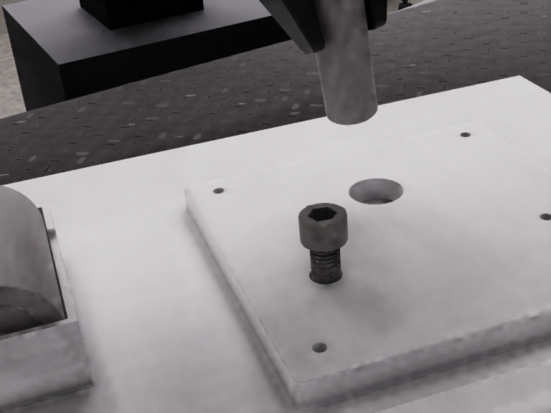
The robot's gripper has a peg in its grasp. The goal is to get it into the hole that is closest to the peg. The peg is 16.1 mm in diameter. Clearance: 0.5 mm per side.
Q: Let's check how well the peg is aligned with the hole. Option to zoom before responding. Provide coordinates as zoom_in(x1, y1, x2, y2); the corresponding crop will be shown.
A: zoom_in(220, 0, 500, 280)
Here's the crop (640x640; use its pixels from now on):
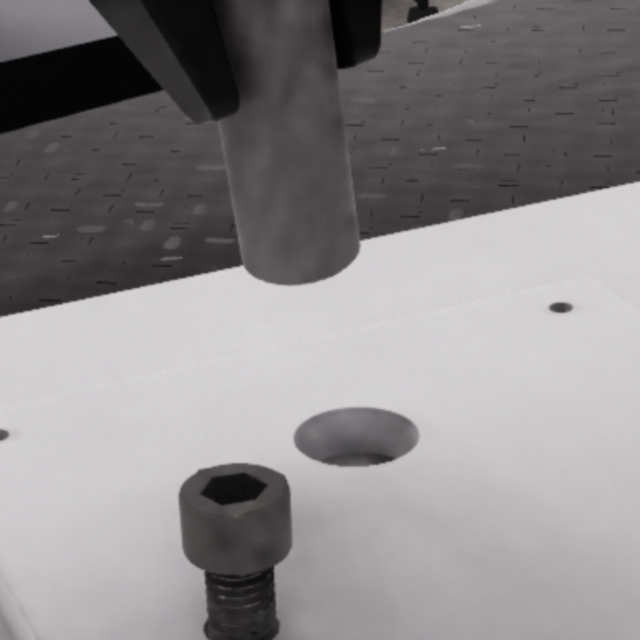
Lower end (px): [301, 254]
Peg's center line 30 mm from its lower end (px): [271, 56]
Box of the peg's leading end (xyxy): [242, 222, 360, 287]
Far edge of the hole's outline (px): [354, 406]
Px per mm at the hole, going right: 7.2
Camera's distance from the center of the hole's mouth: 28.6 cm
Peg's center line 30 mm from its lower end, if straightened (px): [292, 39]
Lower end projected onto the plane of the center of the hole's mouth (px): [308, 419]

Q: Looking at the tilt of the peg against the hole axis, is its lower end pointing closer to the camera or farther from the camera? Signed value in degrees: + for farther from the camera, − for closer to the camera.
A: +9

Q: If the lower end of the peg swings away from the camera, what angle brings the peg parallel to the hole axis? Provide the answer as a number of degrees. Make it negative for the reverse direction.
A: -9

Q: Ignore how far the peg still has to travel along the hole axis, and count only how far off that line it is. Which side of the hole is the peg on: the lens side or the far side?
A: the far side
